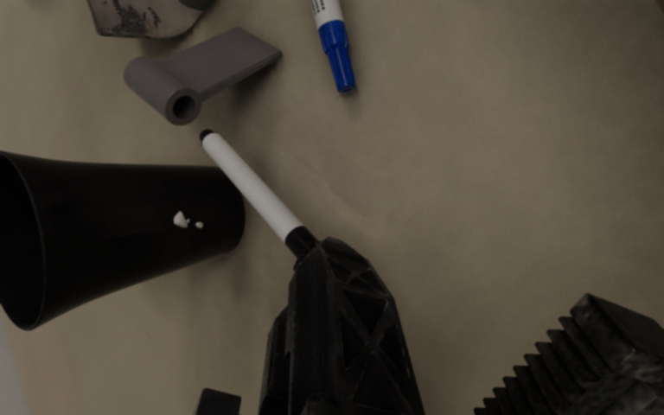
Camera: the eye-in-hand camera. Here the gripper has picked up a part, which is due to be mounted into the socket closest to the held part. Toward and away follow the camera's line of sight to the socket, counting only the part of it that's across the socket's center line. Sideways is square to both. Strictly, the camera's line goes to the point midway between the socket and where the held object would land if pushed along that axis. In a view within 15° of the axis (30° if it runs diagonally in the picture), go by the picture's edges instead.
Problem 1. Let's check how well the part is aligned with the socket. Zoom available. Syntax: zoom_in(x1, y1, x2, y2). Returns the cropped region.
zoom_in(120, 80, 270, 230)
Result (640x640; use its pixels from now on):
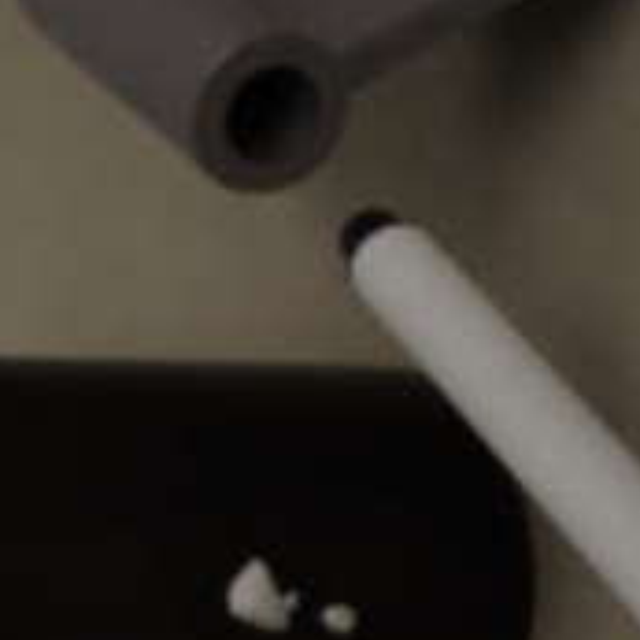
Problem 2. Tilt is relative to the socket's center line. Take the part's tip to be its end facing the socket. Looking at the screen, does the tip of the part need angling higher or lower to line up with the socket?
Lower
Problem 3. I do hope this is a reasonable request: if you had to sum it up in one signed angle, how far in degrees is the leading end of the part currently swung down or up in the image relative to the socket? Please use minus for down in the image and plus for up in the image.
+6°
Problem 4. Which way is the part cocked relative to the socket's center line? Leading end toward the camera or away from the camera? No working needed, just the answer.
Away
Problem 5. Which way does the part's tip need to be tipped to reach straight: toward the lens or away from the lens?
Toward the lens, by 6°.
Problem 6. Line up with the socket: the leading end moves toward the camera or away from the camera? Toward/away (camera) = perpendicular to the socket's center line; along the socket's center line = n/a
Away
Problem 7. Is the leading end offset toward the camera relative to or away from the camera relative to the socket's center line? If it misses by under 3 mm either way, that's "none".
Toward
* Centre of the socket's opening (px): [273, 115]
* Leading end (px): [369, 237]
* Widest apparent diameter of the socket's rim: 105 px
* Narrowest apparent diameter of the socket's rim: 87 px
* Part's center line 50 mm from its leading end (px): [618, 516]
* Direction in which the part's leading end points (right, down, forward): [-0.60, -0.59, 0.54]
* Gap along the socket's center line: 29.6 mm
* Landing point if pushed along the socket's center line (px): [216, 115]
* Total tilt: 9 degrees
